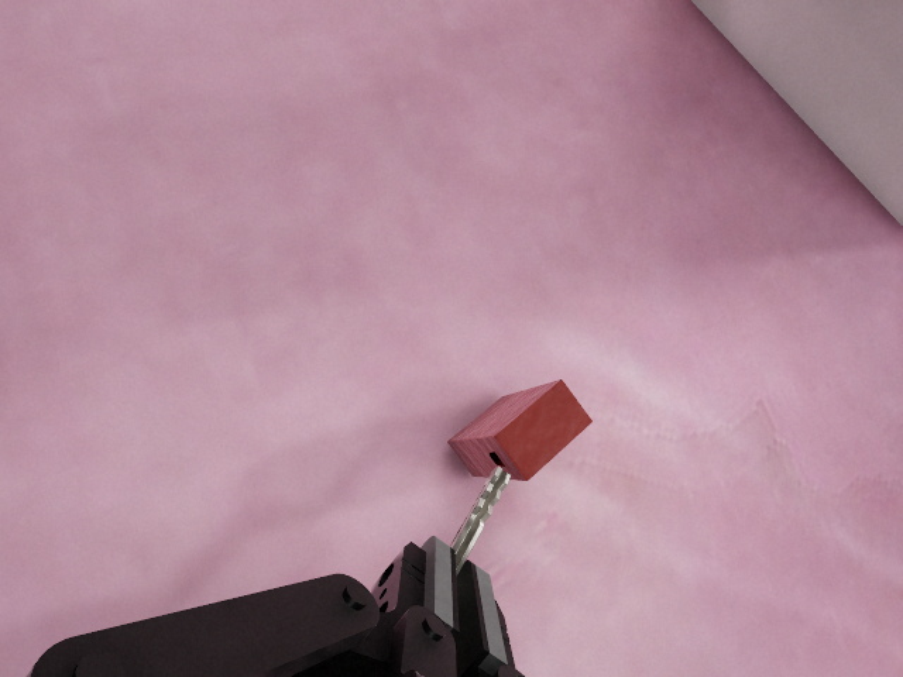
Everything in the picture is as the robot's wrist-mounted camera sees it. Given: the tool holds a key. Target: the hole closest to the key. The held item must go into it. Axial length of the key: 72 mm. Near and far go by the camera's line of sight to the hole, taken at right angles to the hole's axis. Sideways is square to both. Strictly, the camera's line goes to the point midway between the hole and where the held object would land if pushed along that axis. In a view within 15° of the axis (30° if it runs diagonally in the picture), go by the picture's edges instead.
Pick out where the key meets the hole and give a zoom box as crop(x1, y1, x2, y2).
crop(420, 420, 600, 600)
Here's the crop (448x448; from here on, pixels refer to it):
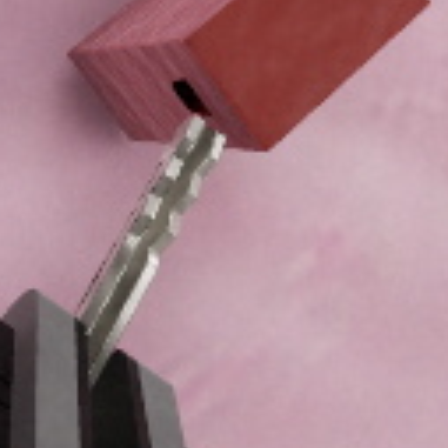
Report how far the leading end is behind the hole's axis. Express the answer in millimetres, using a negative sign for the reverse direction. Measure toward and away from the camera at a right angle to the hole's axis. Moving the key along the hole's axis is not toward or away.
-7.3
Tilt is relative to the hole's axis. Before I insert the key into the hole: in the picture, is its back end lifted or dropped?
Dropped
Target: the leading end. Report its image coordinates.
(204, 123)
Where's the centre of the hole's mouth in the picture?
(189, 97)
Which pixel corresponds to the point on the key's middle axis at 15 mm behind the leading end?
(142, 234)
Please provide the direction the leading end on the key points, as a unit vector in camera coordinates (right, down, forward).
[0.51, -0.76, 0.41]
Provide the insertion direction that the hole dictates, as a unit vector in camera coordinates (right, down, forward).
[0.75, -0.56, 0.35]
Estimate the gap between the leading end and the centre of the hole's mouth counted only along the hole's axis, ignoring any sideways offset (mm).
2.8
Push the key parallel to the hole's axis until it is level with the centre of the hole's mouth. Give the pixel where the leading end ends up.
(221, 109)
